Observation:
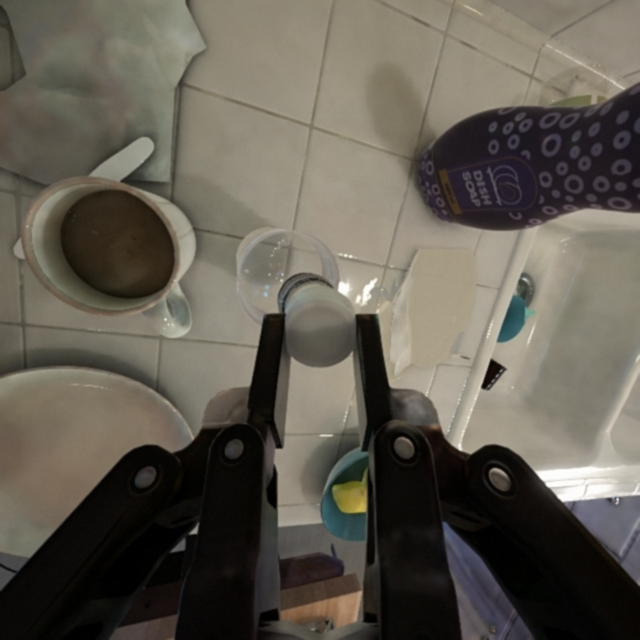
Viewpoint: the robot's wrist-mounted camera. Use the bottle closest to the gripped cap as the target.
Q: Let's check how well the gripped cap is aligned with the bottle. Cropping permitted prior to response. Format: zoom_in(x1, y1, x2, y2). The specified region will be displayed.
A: zoom_in(250, 230, 380, 360)
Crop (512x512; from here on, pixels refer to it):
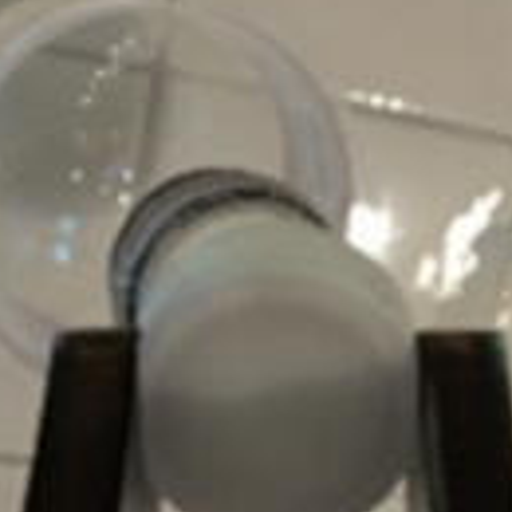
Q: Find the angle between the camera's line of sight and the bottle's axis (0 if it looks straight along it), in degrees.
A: 21°
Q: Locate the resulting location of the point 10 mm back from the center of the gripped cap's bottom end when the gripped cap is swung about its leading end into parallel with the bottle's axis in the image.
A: [305, 390]
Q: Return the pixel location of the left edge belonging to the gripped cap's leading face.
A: [133, 352]
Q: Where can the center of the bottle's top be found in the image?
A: [251, 314]
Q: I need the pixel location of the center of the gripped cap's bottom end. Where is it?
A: [274, 355]
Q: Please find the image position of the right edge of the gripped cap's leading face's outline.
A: [415, 358]
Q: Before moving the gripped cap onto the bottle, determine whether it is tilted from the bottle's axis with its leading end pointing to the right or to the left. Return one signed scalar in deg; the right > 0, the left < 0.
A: 15
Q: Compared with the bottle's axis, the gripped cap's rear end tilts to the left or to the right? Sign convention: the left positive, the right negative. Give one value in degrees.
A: 15
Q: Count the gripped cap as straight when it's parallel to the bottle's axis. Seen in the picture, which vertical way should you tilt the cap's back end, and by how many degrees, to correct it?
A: Up, 5°
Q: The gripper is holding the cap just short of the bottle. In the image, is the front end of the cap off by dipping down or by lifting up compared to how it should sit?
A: up
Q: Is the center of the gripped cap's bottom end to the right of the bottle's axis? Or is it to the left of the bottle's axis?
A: left
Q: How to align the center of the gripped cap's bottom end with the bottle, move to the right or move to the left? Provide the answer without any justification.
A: right
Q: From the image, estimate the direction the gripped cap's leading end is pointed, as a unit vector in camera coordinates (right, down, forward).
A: [0.00, -0.39, 0.92]
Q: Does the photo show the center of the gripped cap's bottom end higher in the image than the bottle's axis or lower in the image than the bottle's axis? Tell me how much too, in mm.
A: higher, 1.8 mm
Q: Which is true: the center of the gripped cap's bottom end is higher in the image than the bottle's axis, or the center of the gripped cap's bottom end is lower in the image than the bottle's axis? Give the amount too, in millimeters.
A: higher, 1.8 mm
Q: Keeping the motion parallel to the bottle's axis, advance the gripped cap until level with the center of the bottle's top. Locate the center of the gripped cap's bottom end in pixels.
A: [227, 300]
